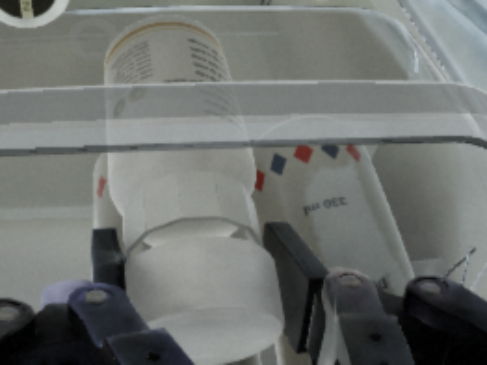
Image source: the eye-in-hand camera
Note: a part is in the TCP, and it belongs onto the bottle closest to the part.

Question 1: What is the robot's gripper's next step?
Tilt the part's rear end 4° nearer to the camera, pivoting on its leading end. Shift the part 3.9 mm nearer to the camera. Then slide it straight on.
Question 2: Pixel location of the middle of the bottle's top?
[193, 260]
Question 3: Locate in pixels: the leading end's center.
[194, 278]
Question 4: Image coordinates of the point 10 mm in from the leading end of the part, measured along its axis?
[198, 312]
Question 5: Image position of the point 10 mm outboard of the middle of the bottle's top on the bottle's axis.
[197, 292]
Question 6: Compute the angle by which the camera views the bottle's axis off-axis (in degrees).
57°
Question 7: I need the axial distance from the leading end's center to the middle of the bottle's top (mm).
3.4 mm
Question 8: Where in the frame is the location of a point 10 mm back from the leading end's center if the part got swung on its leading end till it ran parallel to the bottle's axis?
[198, 310]
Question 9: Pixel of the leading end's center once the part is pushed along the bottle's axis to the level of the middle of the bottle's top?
[193, 268]
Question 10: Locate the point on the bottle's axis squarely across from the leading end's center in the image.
[195, 270]
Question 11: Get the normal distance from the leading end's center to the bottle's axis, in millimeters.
4.0 mm
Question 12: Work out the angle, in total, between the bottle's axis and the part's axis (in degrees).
4°
